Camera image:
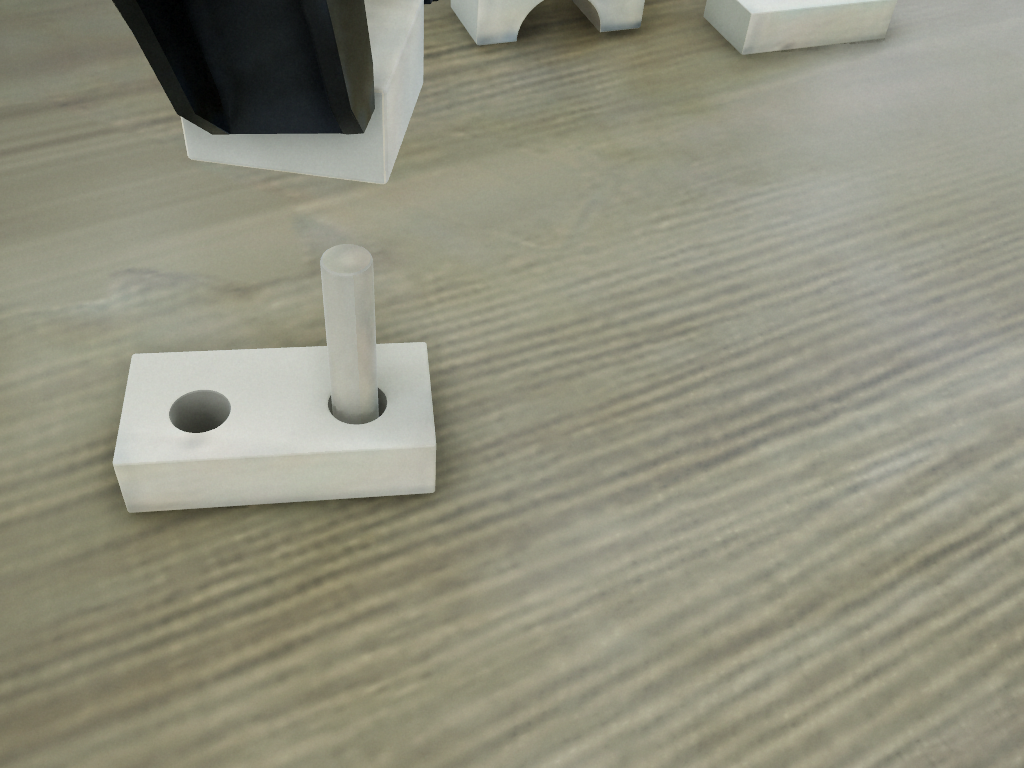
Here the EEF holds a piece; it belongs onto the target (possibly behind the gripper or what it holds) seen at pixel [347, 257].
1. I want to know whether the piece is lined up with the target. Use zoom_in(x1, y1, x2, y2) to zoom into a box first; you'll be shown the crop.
zoom_in(190, 40, 530, 380)
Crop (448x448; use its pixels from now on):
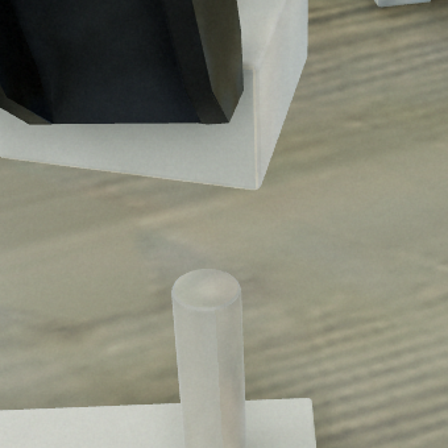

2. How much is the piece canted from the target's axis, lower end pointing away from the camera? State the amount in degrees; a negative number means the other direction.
0

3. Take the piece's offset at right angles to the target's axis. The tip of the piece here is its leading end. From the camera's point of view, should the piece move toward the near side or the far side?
Toward the far side.

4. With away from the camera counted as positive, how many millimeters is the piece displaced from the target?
-3 mm

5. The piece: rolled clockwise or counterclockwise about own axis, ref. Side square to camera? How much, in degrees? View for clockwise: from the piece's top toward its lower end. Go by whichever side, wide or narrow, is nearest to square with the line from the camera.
17° clockwise

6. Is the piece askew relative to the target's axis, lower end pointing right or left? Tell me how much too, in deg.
0°
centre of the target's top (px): (206, 287)
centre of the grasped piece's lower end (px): (161, 106)
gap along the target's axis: 0.029 m
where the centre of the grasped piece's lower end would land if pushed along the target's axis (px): (177, 301)
